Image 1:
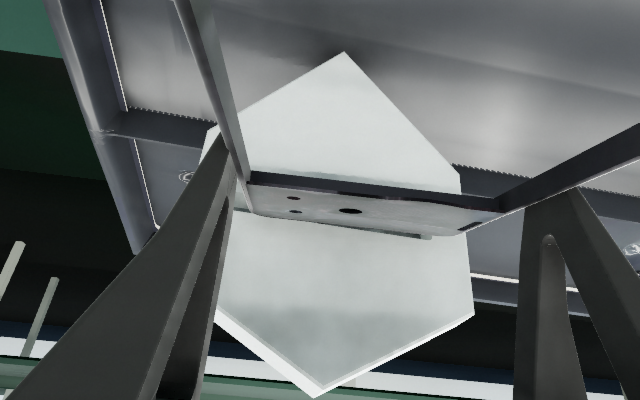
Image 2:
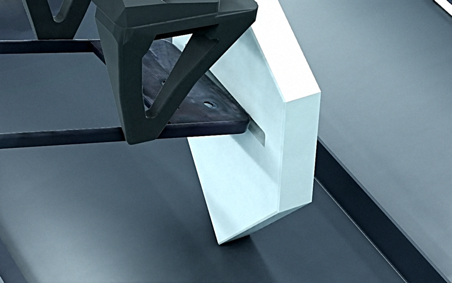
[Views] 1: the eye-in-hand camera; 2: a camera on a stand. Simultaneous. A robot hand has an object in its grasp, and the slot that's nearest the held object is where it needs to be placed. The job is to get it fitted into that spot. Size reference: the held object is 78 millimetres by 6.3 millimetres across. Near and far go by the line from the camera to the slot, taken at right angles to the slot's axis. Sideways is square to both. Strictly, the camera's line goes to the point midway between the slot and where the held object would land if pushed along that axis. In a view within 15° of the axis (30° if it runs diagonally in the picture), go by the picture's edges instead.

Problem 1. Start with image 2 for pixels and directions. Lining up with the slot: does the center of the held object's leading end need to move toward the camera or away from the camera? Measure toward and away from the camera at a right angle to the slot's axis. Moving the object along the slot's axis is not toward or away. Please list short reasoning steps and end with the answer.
Image 2: leading end at (209, 83), slot at (223, 93)
Image 1: leading end at (353, 219), slot at (334, 216)
Let g be the gap along the axis, d the offset away from image 2's camera, and s the offset downward in image 2
s ≈ -6.1 mm
In image 2 it looks 5.1 mm out along the axis: 0.92 g + 0.39 d = 5.1
In image 1 it looks 7.2 mm across the axis (right is positive): 0.54 d - 0.84 s = 7.2
Solving: g = 3.9 mm, d = 3.8 mm
Final answer: toward

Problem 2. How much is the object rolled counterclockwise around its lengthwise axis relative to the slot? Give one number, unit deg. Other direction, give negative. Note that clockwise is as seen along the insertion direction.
+1

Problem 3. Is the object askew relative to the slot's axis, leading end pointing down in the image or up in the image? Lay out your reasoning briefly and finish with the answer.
Leading end at (209, 83)
50 mm back along its center line: (121, 86)
If it were straight, that would be at (112, 111)
The difference has a component of 21.1 px up in the image
At about 2.2 px/mm, that's 21.1 / 2.2 = 9.6 mm
Its rear end leans asin(9.6 / 50) = 11° that way, so its leading end points down in the image
Final answer: down

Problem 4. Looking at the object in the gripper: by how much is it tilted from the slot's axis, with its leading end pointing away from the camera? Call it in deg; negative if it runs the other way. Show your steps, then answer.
If it were straight, the object would be seen about 67° from end-on
It's seen about 52° from end-on
Its rear end leans 67 - 52 = 15° toward the camera, so its leading end points away from the camera
Final answer: +15
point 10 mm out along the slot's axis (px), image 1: (339, 203)
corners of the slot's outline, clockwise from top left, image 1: (232, 191), (431, 222), (432, 241), (228, 209)
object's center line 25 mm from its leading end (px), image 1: (364, 205)
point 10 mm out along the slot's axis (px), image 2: (204, 98)
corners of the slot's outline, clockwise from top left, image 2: (185, 42), (265, 133), (264, 147), (184, 55)
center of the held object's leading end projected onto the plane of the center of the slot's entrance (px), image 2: (216, 81)
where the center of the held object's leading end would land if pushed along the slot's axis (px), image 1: (351, 224)
